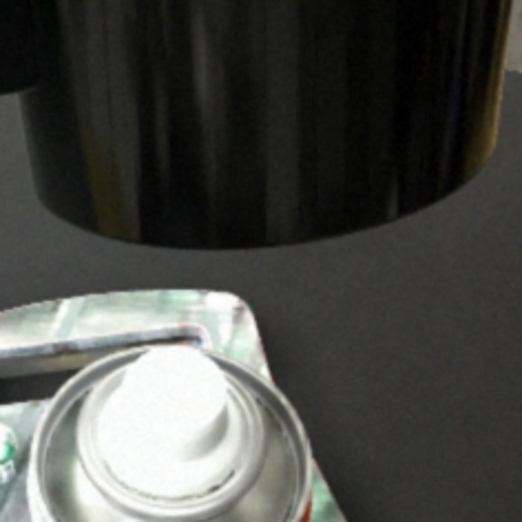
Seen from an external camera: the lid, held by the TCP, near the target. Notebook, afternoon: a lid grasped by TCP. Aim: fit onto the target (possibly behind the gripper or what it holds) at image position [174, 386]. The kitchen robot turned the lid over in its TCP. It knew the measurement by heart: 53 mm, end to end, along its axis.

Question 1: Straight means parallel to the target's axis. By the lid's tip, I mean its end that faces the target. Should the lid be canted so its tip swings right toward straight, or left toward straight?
Left

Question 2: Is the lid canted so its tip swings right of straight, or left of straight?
Right

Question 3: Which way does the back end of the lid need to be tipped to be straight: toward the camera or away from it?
The back end needs to be tipped toward the camera.

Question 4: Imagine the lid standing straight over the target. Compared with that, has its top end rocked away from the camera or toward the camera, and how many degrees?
Away from the camera, 20 degrees.

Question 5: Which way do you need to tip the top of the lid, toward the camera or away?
toward

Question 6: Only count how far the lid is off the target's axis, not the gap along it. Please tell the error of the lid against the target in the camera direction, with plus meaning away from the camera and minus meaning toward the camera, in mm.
+5.8 mm

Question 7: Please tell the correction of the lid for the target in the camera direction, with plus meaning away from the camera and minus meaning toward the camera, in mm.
-5.8 mm

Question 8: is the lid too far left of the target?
no
